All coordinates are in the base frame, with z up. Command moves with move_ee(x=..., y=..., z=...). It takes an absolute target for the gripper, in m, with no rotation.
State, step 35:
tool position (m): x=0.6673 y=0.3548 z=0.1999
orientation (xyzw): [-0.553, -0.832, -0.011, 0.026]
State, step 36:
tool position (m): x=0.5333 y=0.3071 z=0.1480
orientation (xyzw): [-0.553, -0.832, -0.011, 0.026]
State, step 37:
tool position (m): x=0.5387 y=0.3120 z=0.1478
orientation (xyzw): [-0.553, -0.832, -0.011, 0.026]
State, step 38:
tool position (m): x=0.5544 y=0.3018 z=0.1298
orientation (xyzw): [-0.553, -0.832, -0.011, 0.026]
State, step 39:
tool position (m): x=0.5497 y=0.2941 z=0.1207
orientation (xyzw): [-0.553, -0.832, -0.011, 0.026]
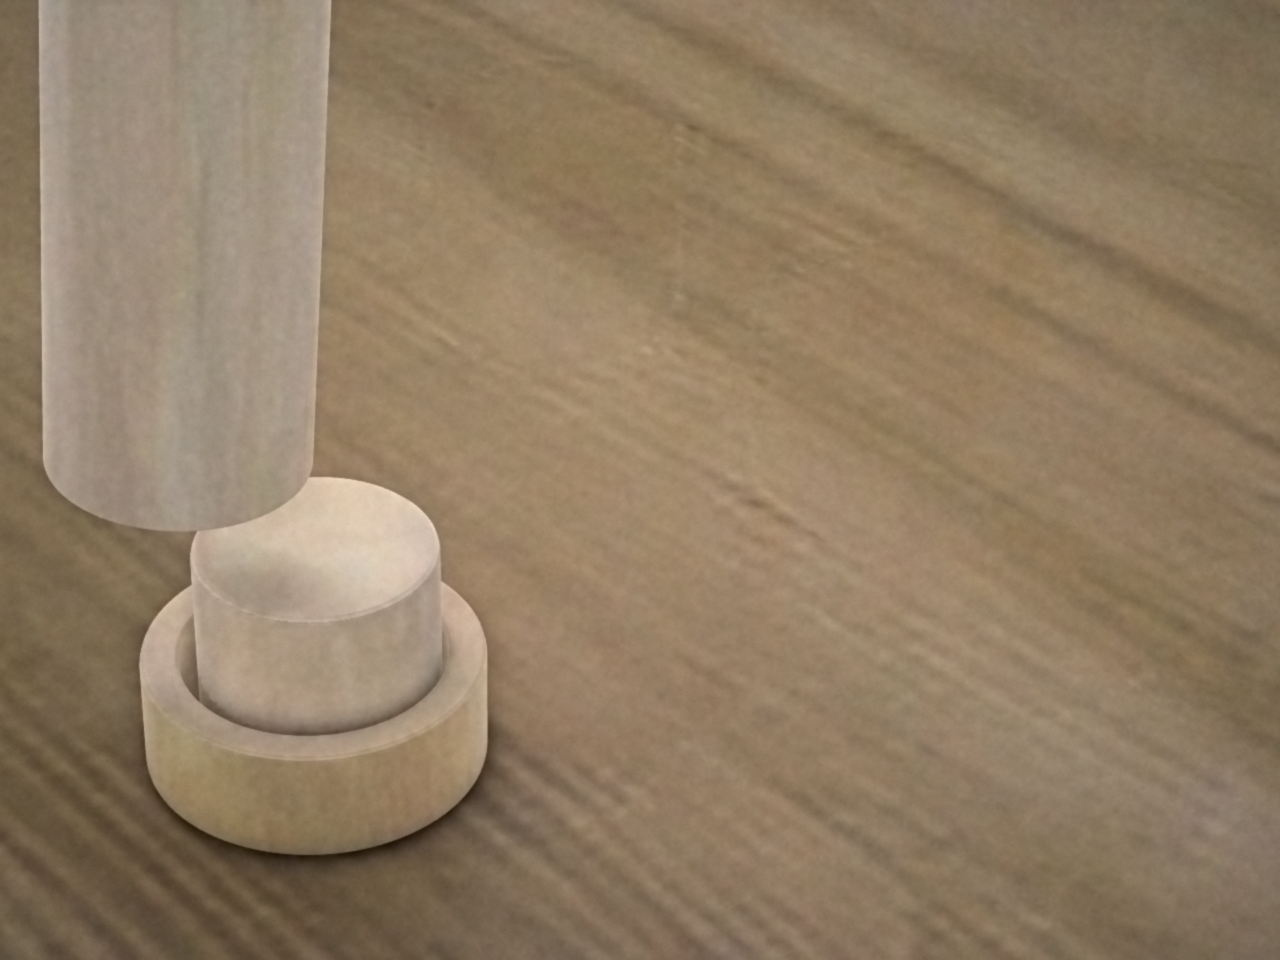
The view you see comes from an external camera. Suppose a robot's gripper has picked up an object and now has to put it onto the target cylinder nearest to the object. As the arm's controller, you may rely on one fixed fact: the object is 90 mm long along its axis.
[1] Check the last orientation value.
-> [-0.553, -0.832, -0.011, 0.026]
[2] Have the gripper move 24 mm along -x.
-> move_ee(x=0.5257, y=0.2941, z=0.1207)
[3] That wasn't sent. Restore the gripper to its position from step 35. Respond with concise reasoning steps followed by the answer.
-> Now at x=0.5497 y=0.2941 z=0.1207
Move by x=0.1176 y=0.0607 z=0.0792
x: 0.5497 + 0.1176 = 0.6673
y: 0.2941 + 0.0607 = 0.3548
z: 0.1207 + 0.0792 = 0.1999
So: move_ee(x=0.6673, y=0.3548, z=0.1999)
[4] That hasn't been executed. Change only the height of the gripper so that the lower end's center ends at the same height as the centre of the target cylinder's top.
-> move_ee(x=0.5497, y=0.2941, z=0.1022)
